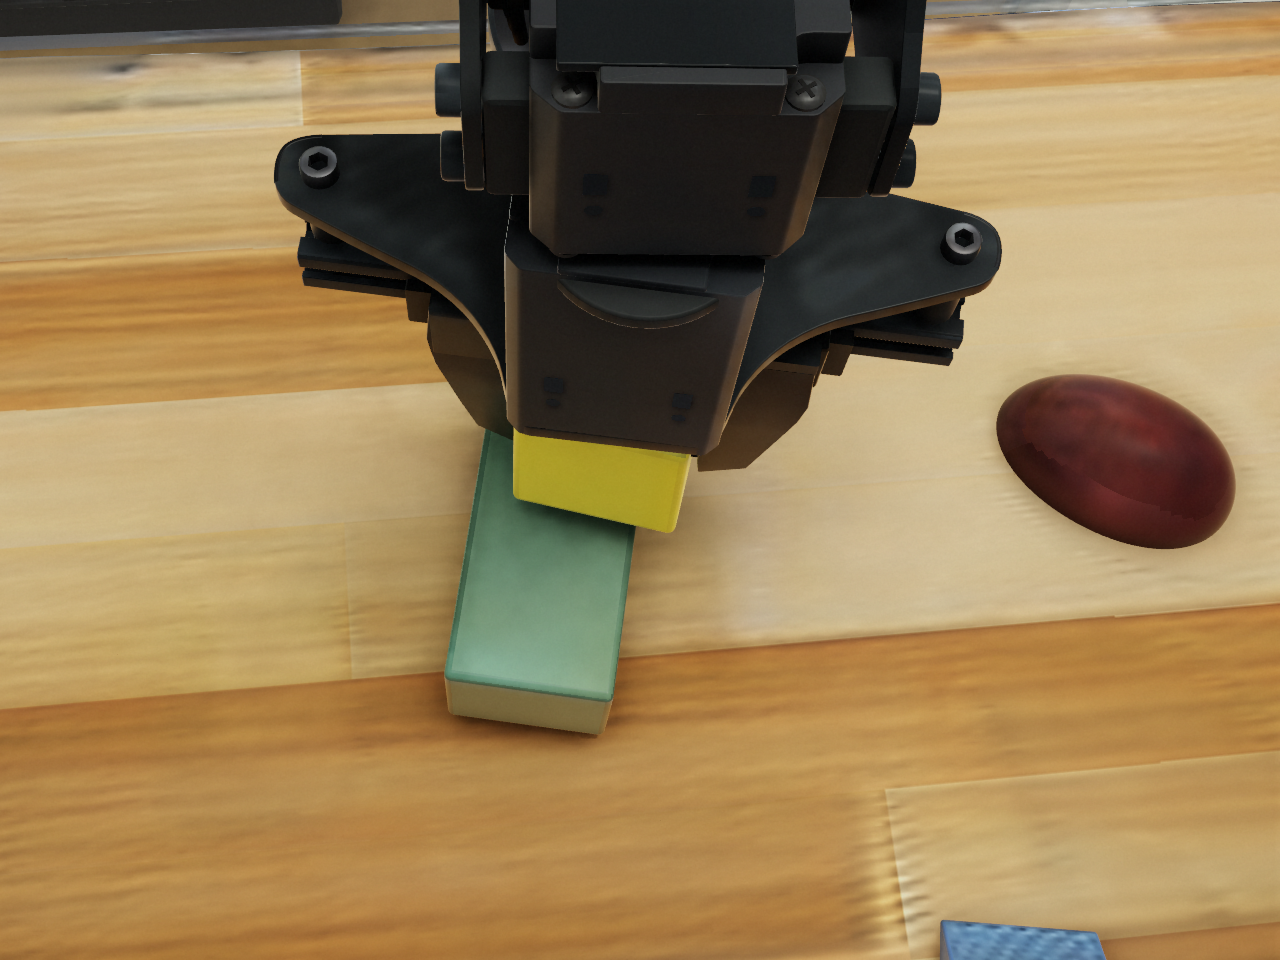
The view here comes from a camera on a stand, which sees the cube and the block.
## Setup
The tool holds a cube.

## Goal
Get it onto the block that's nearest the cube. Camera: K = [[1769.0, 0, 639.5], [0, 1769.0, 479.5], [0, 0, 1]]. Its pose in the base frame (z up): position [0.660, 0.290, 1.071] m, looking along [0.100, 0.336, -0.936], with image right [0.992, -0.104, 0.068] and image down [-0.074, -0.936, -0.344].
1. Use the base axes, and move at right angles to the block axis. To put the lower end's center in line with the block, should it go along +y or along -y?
-y
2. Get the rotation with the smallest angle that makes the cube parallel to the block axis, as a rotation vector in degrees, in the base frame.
[8, -1, 0]
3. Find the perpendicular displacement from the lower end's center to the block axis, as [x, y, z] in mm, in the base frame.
[-11.4, -12.2, 0.0]
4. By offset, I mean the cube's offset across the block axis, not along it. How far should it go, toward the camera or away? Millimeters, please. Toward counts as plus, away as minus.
+14 mm
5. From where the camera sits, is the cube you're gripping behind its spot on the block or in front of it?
Behind
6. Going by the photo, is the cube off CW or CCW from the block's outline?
It's off 6° CW.
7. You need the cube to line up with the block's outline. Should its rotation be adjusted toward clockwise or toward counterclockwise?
It should be adjusted toward counterclockwise.
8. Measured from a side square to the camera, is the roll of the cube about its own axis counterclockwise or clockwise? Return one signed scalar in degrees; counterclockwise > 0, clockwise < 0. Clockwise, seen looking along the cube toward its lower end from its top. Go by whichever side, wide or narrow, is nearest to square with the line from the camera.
-7
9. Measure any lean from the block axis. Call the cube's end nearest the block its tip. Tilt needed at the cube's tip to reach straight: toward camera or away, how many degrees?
Away, 8°
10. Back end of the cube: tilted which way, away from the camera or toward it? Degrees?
Away from the camera, 8°
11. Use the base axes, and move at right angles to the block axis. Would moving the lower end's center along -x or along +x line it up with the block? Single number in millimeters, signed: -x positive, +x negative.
11
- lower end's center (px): x=610, y=447
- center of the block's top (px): x=552, y=524
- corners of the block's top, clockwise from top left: x=495, y=358, x=655, y=380, x=613, y=701, x=442, y=677
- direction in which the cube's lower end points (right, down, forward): [-0.07, 0.47, 0.88]
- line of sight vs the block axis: 19°
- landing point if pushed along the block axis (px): x=609, y=455
